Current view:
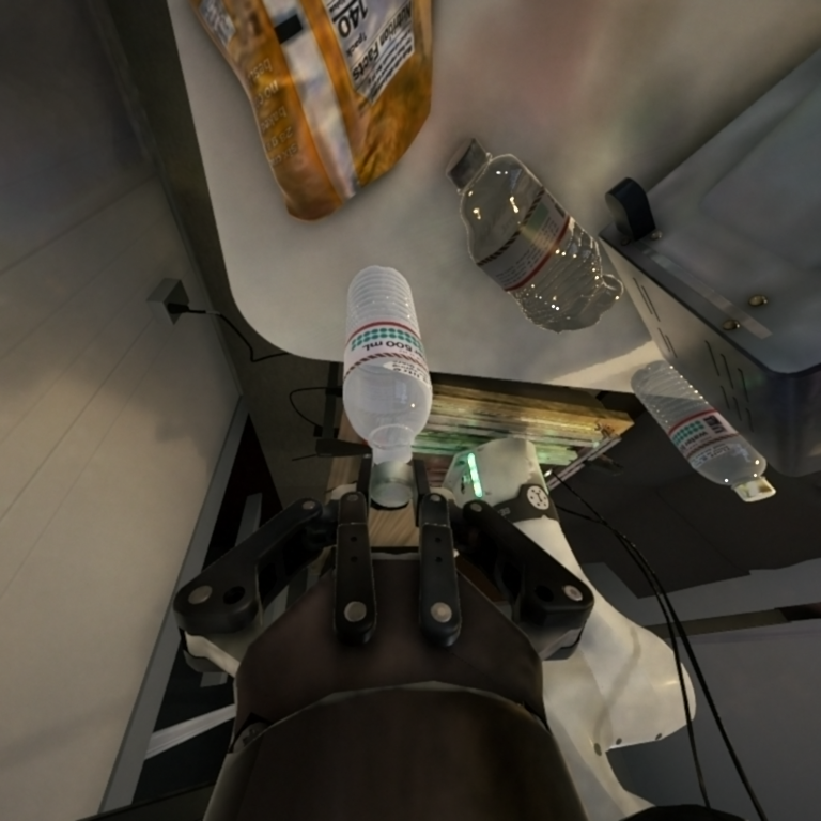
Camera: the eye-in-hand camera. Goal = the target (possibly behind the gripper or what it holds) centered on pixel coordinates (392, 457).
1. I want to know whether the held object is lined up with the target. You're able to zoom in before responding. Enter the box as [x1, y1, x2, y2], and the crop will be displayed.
[340, 410, 450, 520]
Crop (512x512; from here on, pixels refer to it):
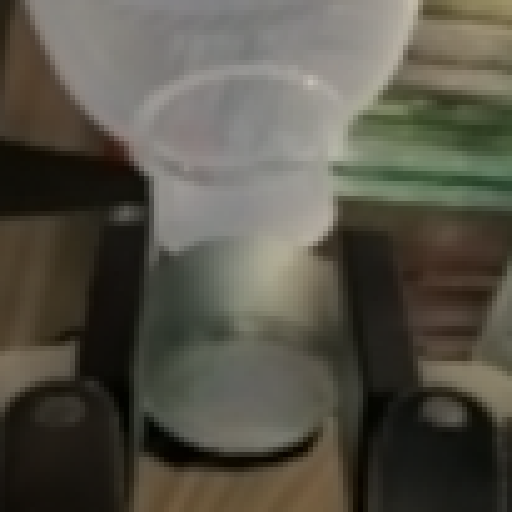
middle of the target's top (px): (245, 221)
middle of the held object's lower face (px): (246, 304)
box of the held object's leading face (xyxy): [144, 235, 346, 368]
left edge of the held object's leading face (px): (144, 307)
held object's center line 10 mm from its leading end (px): (244, 367)
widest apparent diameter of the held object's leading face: 203 px
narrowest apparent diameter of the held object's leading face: 133 px
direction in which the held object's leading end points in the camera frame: [-0.02, -0.62, 0.79]
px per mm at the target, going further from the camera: 4.0
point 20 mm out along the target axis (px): (256, 364)
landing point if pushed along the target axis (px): (242, 259)

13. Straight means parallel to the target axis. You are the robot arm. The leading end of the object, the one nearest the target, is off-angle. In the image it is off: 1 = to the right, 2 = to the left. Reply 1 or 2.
1

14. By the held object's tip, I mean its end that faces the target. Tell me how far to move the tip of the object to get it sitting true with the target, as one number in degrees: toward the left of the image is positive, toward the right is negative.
5°

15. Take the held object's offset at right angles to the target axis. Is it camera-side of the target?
No.

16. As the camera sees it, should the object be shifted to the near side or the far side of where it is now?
the near side

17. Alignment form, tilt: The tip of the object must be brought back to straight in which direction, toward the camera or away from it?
The tip must be brought back 13° toward the camera.
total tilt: 14°
